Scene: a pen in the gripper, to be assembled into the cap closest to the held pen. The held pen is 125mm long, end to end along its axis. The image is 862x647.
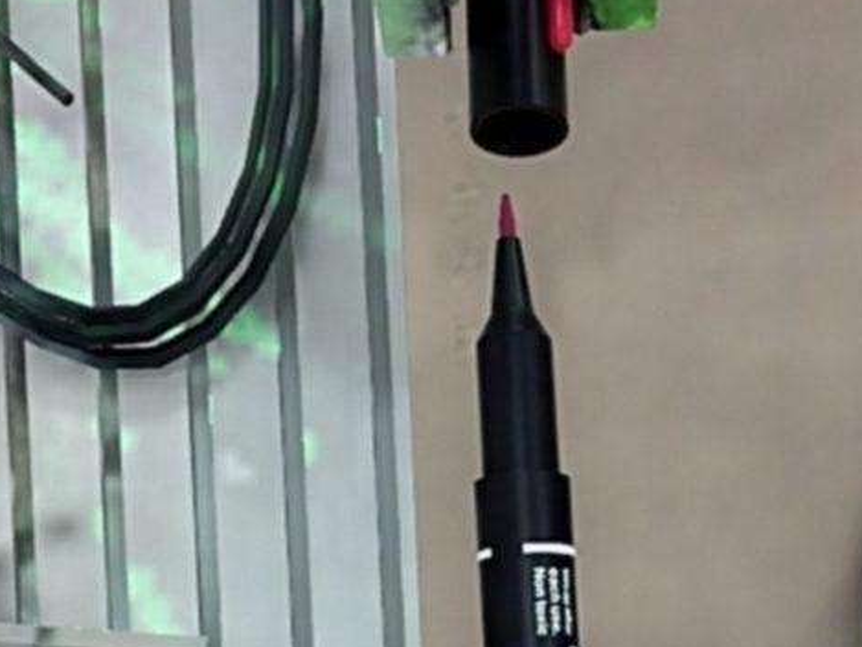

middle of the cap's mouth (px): [519, 132]
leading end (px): [505, 193]
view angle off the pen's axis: 68°
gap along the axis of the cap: 5.6 mm
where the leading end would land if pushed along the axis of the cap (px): [503, 141]
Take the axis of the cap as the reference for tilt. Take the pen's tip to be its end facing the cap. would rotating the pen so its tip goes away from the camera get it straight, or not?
yes
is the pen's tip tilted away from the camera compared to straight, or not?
no
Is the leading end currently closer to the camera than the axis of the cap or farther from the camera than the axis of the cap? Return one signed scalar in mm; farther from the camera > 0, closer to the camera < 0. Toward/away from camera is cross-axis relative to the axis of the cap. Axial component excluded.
+1.9
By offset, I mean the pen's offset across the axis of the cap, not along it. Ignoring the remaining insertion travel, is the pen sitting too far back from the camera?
Yes.
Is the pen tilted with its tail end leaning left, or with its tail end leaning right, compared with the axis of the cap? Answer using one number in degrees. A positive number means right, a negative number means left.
+1
